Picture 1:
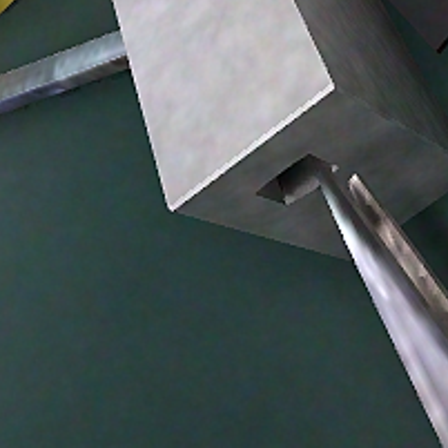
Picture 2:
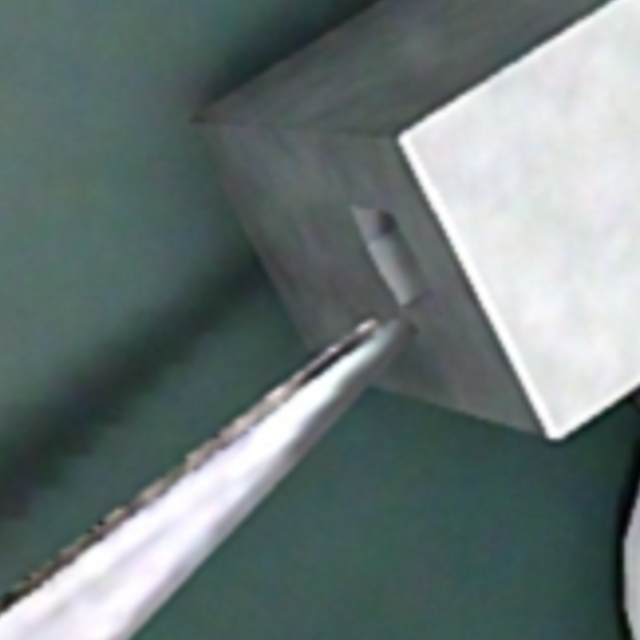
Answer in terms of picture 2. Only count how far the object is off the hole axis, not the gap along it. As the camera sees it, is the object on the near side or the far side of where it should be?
the far side
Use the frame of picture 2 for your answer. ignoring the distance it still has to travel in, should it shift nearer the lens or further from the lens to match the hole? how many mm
nearer the lens, 3 mm
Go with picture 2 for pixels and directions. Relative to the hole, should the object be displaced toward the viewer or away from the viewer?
Toward the viewer
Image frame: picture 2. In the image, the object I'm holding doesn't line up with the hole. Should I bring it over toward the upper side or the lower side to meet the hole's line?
upper
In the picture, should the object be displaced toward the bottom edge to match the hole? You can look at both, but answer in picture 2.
No
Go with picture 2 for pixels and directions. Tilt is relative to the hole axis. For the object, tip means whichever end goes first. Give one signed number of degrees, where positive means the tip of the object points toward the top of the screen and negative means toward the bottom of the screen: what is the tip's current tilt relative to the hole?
8
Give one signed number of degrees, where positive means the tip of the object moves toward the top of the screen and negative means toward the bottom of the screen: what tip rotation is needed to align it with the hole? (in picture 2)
-8
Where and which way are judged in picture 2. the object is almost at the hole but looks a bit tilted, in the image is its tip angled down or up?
its tip is angled up.
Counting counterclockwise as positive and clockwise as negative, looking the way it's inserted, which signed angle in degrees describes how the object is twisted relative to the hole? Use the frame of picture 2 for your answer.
10°
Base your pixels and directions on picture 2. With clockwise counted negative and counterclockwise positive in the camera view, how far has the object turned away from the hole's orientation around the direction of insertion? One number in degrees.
+10°
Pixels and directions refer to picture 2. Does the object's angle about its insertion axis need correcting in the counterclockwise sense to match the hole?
No.
